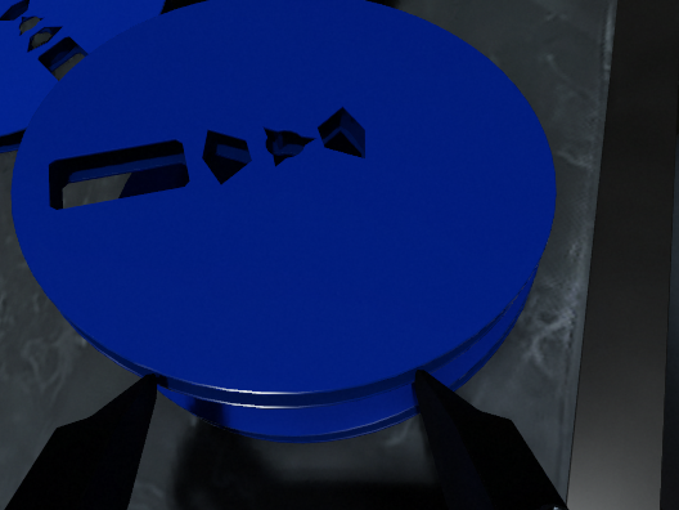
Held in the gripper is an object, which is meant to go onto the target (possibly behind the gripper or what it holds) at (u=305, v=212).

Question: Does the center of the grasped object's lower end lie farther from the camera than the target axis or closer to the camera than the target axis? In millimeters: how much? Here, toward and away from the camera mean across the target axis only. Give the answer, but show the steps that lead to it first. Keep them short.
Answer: Leading end at [286, 168], target at [305, 212]
Gap along the axis ≈ 27.7 mm
Pushed straight on, it lands at [303, 213]
Its miss has a component of 0.3 px closer to the camera
Scale that way ≈ 2.01 px/mm
Offset = 0.3 / 2.01 = 0.1 mm
Final answer: closer, 0.1 mm
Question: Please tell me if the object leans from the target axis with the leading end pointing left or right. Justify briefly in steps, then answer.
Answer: Leading end at [286, 168]
10 mm back along its center line: [285, 147]
If it were straight, that would be at [278, 149]
The difference has a component of 7.0 px right
At about 2.96 px/mm, that's 7.0 / 2.96 = 2.4 mm
Its rear end leans asin(2.4 / 10) = 14° that way, so its leading end points left
Final answer: left
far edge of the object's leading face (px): [231, 23]
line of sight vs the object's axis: 45°
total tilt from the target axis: 14°
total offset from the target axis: 0.9 mm
